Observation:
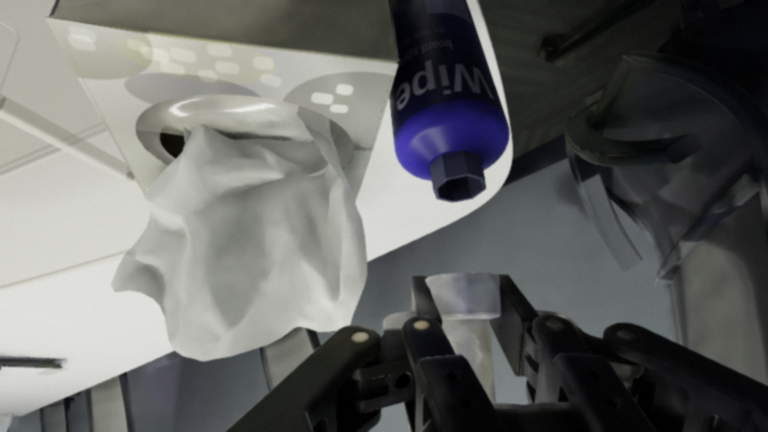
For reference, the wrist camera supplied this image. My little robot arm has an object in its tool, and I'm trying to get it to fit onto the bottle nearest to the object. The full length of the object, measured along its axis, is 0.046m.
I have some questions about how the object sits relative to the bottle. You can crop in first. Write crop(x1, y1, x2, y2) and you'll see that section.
crop(330, 112, 650, 432)
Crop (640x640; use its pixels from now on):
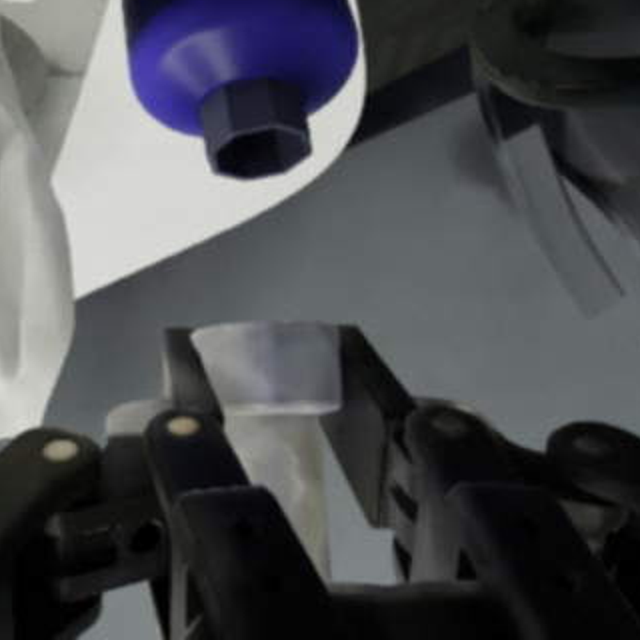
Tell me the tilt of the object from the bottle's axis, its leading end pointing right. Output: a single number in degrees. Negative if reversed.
5.7
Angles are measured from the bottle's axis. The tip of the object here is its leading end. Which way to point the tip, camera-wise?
Away from the camera.
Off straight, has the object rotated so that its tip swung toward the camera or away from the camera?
Toward the camera
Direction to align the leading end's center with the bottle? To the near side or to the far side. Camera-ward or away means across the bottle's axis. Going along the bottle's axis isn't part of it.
Near side
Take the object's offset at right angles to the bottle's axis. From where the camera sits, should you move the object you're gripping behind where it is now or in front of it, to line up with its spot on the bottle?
In front
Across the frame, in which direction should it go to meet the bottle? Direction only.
right
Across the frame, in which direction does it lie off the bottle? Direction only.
left
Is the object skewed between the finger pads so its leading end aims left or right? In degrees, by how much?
0.4 deg left
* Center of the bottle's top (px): [259, 154]
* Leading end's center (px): [263, 331]
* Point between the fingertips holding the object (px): [256, 368]
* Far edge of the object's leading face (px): [266, 340]
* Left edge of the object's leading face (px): [190, 335]
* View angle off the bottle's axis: 60.3 deg
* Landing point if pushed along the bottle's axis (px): [235, 169]
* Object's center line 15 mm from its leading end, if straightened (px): [275, 407]
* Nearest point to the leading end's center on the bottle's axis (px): [290, 320]
